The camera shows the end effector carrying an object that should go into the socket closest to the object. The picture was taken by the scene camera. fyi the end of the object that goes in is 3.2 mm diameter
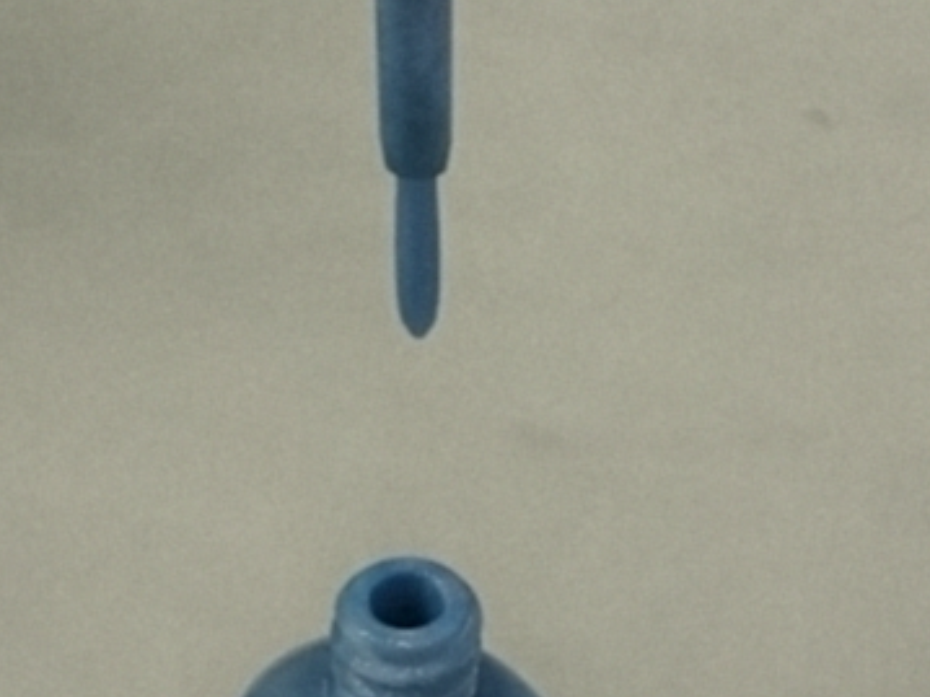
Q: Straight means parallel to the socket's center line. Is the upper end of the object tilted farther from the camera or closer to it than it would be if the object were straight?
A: farther
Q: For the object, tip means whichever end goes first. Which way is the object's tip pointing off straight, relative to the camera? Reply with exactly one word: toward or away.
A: toward
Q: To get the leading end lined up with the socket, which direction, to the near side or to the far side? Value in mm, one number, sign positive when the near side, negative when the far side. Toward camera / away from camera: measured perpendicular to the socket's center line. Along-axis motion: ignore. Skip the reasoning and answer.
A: -2
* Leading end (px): (418,333)
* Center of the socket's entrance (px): (407,599)
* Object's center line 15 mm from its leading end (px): (416,144)
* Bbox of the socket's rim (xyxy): [369, 573, 444, 627]
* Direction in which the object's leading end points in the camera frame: [-0.11, 0.76, 0.64]
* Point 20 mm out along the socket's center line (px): (409,419)
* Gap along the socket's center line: 30 mm
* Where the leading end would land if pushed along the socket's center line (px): (414,615)
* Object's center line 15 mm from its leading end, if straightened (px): (421,151)
